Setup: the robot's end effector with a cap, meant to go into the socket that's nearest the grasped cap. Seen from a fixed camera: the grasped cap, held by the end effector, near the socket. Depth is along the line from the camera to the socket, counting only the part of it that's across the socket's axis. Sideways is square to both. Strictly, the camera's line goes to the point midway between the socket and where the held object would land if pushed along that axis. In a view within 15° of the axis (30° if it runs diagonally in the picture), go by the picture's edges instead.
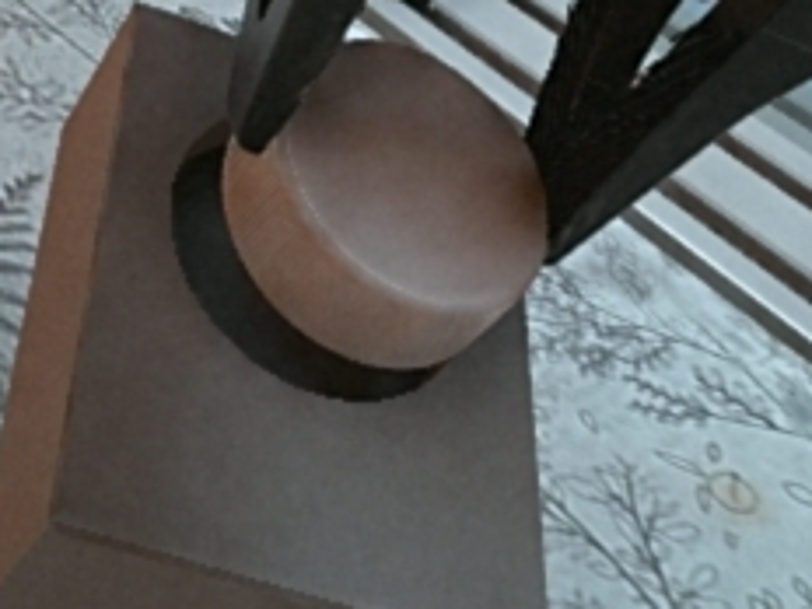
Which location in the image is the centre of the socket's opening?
(321, 244)
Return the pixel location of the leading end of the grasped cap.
(361, 220)
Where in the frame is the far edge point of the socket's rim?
(398, 158)
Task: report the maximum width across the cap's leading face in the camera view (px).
317 px
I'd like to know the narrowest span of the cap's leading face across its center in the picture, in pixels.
229 px
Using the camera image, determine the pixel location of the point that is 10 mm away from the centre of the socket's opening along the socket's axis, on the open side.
(356, 204)
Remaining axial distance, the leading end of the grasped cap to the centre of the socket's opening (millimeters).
4.4 mm
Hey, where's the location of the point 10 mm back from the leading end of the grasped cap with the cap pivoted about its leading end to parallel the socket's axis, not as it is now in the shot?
(398, 179)
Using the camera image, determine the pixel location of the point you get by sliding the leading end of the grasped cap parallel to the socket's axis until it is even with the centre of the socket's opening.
(346, 237)
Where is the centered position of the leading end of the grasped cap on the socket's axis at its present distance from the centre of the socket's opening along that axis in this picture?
(336, 227)
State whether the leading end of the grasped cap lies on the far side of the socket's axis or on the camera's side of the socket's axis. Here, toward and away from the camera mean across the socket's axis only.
far side
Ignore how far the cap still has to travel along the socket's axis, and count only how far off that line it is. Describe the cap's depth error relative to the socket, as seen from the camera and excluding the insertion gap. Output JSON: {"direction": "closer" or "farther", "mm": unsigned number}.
{"direction": "farther", "mm": 3.8}
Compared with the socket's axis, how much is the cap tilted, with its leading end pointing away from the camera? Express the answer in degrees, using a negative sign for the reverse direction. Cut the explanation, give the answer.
+1
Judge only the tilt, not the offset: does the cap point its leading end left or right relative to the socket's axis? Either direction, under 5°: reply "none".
none
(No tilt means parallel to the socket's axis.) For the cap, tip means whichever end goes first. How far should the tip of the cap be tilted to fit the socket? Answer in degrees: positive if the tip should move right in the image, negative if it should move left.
+3°
